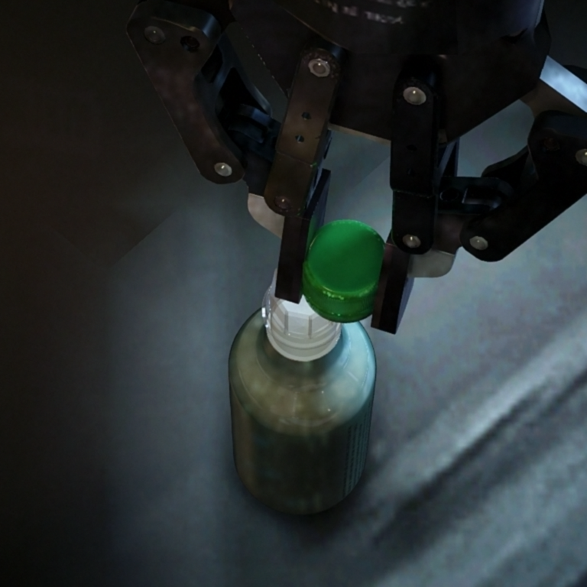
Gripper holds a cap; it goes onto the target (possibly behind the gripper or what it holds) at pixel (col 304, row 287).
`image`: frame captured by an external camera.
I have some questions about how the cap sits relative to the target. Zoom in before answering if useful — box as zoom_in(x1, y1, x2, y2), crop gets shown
zoom_in(240, 150, 520, 430)
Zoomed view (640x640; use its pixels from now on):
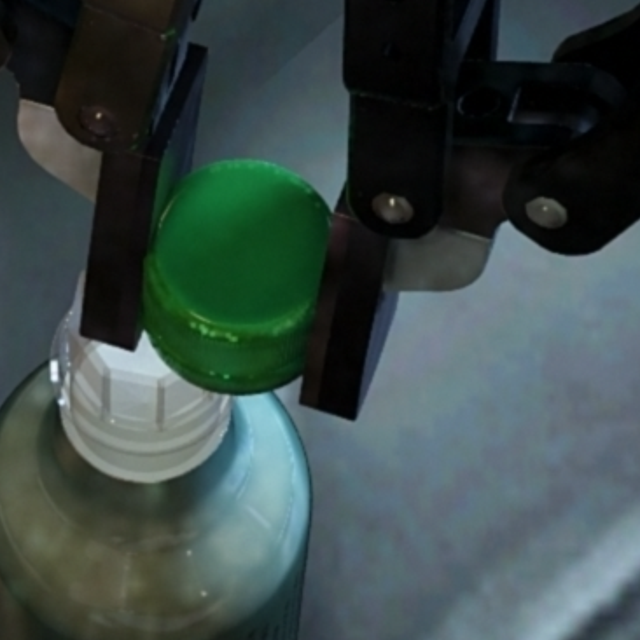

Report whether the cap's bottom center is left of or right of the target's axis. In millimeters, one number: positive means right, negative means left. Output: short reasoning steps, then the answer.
Bottom at (239, 305), target at (147, 313)
Gap along the axis ≈ 6.9 mm
Pushed straight on, it lands at (237, 325)
Its miss has a component of 90.7 px right
Scale that way ≈ 7.76 px/mm
Offset = 90.7 / 7.76 = 11.7 mm
=> 11.7

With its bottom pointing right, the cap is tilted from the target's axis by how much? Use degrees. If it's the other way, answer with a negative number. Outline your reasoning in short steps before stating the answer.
Bottom at (239, 305)
10 mm back along its center line: (241, 275)
If it were straight, that would be at (241, 275)
The difference has a component of 0.4 px left
At about 7.95 px/mm, that's 0.4 / 7.95 = 0.1 mm
Its top leans asin(0.1 / 10) = 1° that way, so its bottom points right
=> 1

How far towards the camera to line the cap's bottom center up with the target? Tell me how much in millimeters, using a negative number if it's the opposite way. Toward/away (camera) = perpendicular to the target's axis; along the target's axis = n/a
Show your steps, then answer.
Bottom at (239, 305), target at (147, 313)
Gap along the axis ≈ 6.9 mm
Pushed straight on, it lands at (237, 325)
Its miss has a component of 7.6 px towards the camera
Scale that way ≈ 7.17 px/mm
Offset = 7.6 / 7.17 = 1.1 mm
=> -1.1

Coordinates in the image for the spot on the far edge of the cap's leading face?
(243, 215)

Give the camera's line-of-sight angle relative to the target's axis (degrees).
22

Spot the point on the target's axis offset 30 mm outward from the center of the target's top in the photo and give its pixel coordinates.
(150, 222)

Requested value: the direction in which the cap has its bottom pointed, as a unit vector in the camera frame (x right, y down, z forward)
[0.00, 0.37, 0.93]
